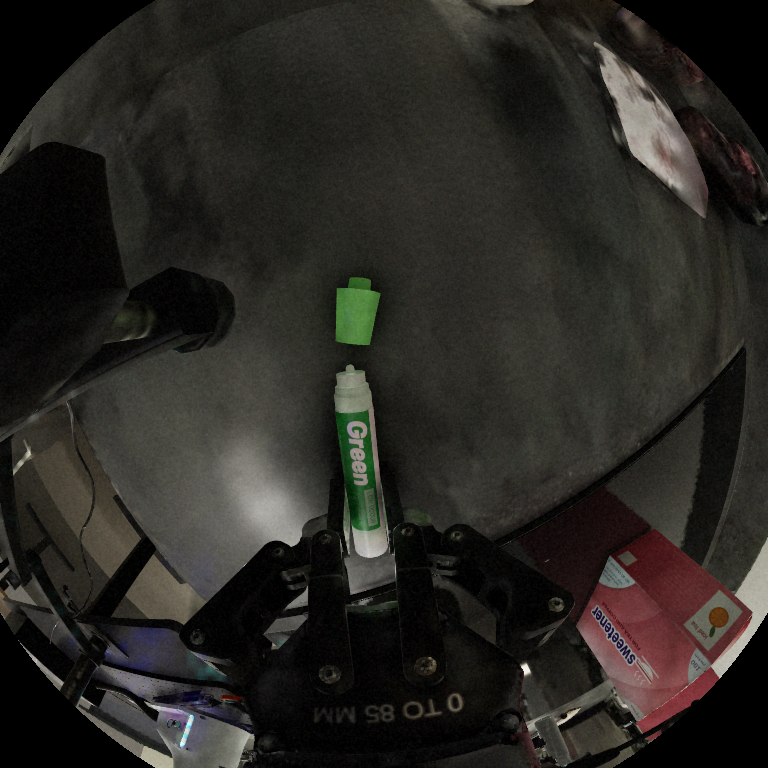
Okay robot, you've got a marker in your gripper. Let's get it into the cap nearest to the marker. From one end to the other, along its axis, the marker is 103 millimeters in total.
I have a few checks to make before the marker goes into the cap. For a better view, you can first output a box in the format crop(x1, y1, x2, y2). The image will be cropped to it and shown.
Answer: crop(260, 330, 400, 470)
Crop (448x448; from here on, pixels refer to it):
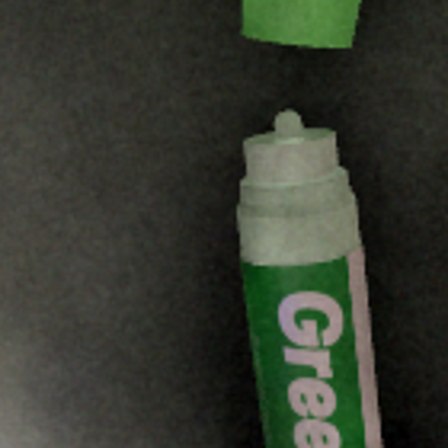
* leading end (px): (286, 110)
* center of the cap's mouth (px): (296, 39)
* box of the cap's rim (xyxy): [246, 33, 346, 47]
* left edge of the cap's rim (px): (246, 34)
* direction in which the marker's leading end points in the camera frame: [-0.08, -0.98, -0.19]
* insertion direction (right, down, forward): [0.12, -0.97, -0.21]
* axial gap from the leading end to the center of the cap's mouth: 1.0 cm
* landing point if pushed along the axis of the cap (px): (294, 39)
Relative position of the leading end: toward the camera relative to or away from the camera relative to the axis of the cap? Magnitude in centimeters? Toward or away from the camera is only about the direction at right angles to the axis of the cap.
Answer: Hard to tell from this view: probably between 0.2 cm toward and 1.8 cm away. I'd look again from closer, or from another side.
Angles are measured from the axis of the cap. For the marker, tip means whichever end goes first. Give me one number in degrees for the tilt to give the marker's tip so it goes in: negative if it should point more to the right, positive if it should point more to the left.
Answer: -12°
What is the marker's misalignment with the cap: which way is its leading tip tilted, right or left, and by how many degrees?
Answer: Left, 12 degrees
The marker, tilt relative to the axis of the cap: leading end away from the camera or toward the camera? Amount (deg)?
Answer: 2 degrees away
